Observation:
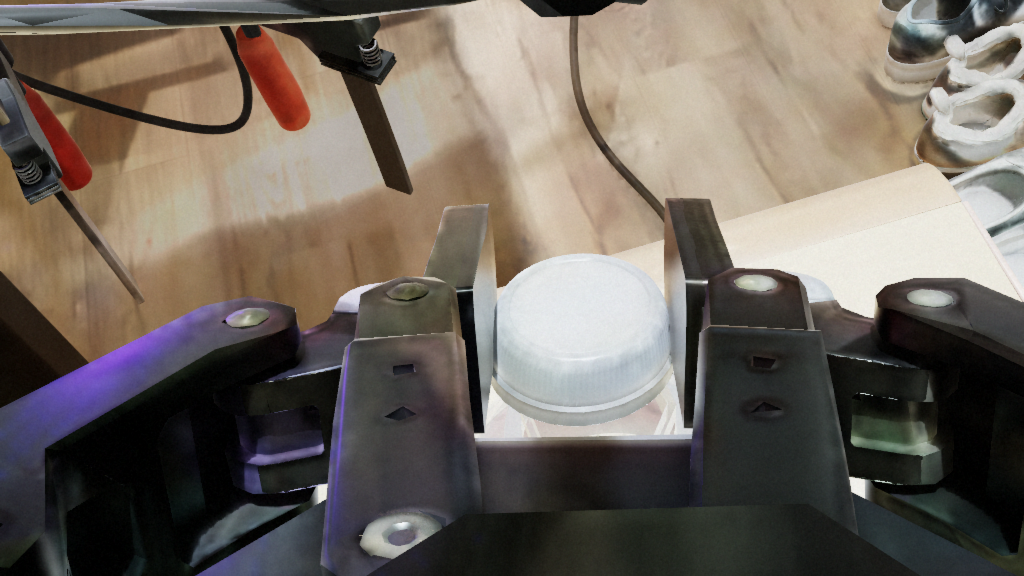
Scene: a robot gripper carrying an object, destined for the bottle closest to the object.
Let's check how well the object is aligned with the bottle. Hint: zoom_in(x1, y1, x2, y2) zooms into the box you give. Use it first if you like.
zoom_in(460, 196, 840, 576)
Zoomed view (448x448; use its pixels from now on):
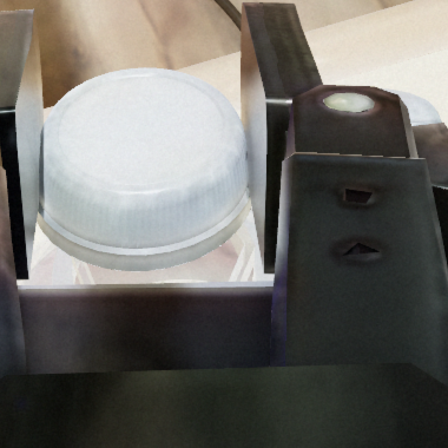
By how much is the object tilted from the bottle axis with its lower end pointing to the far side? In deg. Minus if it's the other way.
-17.7
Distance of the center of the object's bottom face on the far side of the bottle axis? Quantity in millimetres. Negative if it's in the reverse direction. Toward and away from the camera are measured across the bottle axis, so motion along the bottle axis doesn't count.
6
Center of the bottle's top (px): (160, 244)
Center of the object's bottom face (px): (142, 190)
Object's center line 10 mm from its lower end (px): (140, 135)
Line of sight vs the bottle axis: 24.4°
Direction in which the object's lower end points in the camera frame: [0.07, 0.75, 0.66]
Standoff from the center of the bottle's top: 5 mm
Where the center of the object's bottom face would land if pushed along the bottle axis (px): (144, 206)
